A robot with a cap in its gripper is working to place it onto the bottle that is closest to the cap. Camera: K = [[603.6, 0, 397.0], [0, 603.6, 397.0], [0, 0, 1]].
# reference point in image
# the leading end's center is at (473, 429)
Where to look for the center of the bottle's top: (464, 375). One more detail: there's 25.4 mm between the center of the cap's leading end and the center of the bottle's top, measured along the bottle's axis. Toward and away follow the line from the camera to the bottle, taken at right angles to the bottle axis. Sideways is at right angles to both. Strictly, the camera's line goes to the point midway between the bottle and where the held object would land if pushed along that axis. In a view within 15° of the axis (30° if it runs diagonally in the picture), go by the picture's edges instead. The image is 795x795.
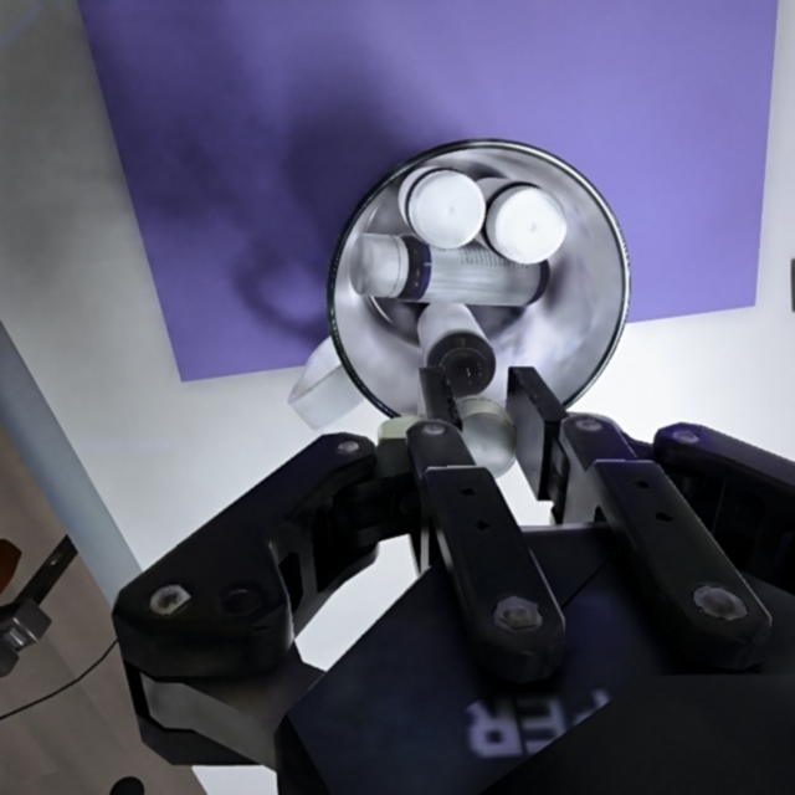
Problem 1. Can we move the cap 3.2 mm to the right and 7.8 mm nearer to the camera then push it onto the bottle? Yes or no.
No. Tilt the cap's rear end 3 degrees to the left, pivoting on its leading end. Then make that move, and slide it straight on.
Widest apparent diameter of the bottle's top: 50 px
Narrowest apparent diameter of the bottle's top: 46 px
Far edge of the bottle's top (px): (472, 396)
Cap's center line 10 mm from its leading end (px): (479, 443)
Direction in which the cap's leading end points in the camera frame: [-0.06, -0.32, 0.95]
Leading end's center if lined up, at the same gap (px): (475, 402)
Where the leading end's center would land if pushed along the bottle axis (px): (463, 399)
